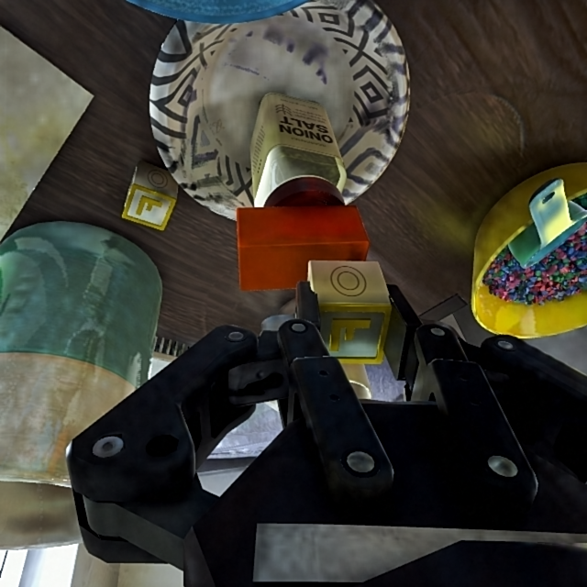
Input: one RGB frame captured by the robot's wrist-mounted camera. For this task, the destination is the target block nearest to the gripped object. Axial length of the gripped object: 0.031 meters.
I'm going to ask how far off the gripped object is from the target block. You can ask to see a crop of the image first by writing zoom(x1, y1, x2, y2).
zoom(160, 70, 500, 410)
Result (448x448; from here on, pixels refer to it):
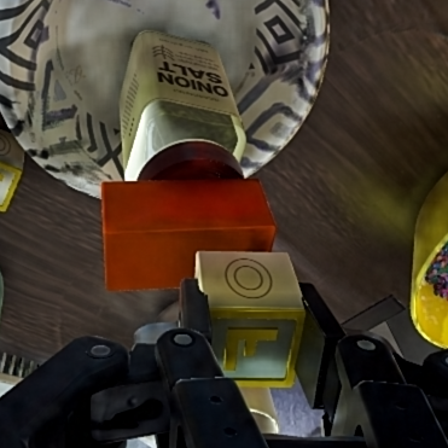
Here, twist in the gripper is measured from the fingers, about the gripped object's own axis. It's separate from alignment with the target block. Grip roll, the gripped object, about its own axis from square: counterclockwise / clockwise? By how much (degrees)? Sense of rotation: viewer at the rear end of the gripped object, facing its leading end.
1 degree counterclockwise
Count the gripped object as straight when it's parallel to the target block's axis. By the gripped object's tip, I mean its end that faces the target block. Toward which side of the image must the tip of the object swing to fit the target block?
Left
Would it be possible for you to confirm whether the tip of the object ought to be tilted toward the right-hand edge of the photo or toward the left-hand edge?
It ought to be tilted toward the left-hand edge.
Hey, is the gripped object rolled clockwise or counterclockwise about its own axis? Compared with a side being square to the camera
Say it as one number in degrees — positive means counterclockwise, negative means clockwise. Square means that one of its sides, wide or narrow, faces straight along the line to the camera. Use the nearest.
-14
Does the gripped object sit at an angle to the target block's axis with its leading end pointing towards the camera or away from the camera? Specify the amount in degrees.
12 degrees away
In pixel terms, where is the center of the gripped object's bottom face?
(238, 287)
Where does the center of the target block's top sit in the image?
(189, 261)
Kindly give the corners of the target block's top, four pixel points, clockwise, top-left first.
(102, 233), (278, 226), (264, 285), (105, 293)
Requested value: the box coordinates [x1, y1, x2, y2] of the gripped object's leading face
[191, 249, 289, 322]
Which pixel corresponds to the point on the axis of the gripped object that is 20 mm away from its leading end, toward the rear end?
(245, 326)
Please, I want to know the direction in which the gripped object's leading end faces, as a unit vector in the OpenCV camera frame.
[-0.02, -0.59, 0.80]
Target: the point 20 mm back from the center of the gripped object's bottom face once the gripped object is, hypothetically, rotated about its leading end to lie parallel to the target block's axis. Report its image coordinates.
(251, 335)
